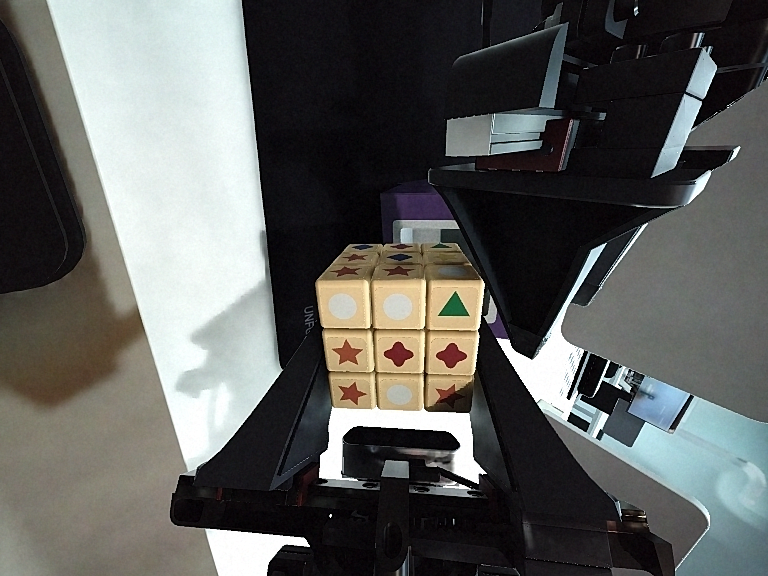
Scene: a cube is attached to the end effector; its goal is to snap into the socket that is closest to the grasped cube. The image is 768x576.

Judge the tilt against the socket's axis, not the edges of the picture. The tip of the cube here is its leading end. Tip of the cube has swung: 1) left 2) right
1
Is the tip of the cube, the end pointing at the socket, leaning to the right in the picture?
No
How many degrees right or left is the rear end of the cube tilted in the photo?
11° right.
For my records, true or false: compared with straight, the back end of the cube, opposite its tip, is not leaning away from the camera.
True
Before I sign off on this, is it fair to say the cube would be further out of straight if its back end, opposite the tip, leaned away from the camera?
No
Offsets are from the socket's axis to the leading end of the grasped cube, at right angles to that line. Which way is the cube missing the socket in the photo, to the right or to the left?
It's missing it to the left.
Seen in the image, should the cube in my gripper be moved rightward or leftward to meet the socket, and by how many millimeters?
Rightward, 19 mm
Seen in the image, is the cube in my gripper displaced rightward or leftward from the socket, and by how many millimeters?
Leftward, 19 mm
